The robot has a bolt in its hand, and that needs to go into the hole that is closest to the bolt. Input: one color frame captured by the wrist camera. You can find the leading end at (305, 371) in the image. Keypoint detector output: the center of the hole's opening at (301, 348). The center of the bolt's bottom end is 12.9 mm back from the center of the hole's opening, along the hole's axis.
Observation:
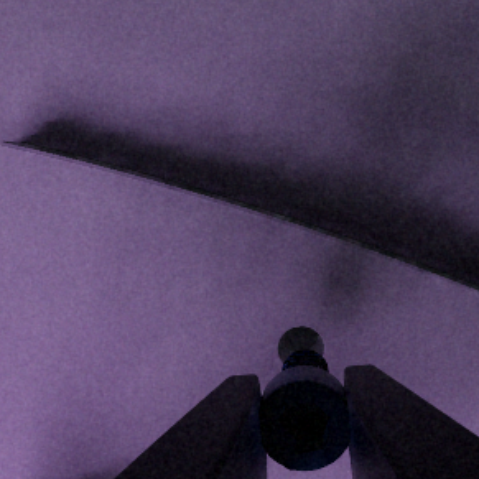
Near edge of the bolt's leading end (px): (302, 348)
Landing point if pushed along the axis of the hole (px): (302, 351)
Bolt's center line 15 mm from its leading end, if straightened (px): (310, 400)
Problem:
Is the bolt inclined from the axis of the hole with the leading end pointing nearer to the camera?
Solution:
No
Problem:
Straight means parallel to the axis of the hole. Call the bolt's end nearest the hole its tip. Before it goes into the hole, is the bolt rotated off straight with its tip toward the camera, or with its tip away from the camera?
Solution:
It's rotated with its tip away from the camera.
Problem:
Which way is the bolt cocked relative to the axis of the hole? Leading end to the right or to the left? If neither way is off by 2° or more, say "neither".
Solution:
Right
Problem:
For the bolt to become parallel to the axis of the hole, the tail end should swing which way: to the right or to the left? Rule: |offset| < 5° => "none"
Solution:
none
